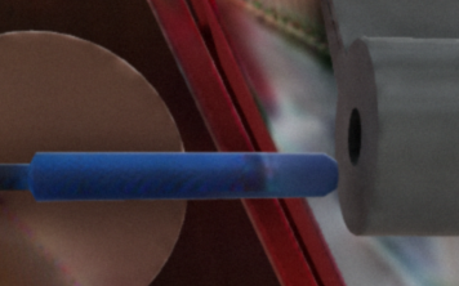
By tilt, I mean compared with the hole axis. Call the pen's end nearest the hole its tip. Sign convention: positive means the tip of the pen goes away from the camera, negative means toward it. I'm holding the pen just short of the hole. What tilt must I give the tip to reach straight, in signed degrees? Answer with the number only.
5
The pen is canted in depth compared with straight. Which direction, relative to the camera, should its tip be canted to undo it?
Away from the camera
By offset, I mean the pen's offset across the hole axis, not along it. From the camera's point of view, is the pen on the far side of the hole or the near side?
The near side
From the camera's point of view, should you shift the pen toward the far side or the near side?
The far side
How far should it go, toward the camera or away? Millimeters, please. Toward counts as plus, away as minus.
-5.6 mm
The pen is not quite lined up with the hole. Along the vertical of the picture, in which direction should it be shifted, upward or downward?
Upward
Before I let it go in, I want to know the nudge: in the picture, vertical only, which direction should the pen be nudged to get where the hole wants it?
Up
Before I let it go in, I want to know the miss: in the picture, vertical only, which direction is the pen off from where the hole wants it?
Down
